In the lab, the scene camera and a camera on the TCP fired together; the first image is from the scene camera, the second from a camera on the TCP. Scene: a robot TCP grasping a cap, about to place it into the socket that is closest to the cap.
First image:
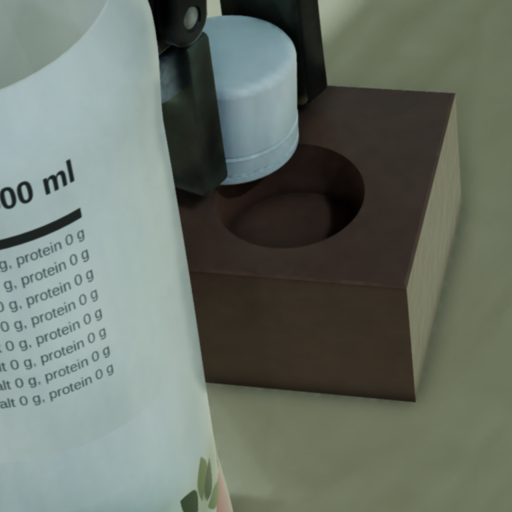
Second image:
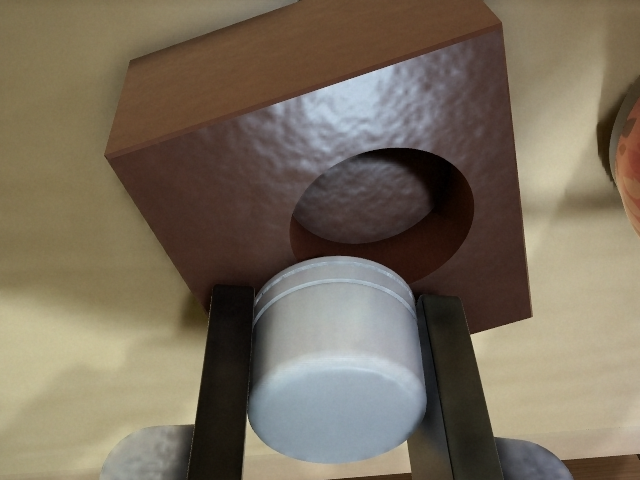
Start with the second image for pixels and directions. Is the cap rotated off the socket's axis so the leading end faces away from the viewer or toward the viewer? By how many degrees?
away, 2.2 degrees

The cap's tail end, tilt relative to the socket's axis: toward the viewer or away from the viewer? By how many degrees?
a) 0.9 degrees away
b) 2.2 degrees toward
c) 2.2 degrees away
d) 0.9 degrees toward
b

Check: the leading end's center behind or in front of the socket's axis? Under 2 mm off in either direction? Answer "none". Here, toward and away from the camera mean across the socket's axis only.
behind

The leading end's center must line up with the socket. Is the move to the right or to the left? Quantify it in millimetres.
right, 12.4 mm

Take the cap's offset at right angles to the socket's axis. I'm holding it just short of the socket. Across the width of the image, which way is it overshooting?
To the left.

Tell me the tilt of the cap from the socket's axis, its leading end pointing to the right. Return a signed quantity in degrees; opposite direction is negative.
4.5

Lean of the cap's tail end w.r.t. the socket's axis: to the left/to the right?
left
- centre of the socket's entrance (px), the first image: [289, 194]
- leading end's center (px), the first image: [227, 141]
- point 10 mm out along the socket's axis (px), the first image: [284, 159]
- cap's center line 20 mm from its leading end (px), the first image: [222, 66]
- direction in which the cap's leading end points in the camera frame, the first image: [0.08, 0.75, 0.66]
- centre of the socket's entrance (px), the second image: [382, 227]
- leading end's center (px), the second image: [333, 315]
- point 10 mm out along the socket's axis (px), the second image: [394, 265]
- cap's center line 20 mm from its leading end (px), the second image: [339, 402]
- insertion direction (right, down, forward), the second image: [-0.12, -0.64, 0.76]
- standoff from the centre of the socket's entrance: 1.5 mm
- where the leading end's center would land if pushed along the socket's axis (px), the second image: [332, 310]
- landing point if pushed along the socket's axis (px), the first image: [227, 146]
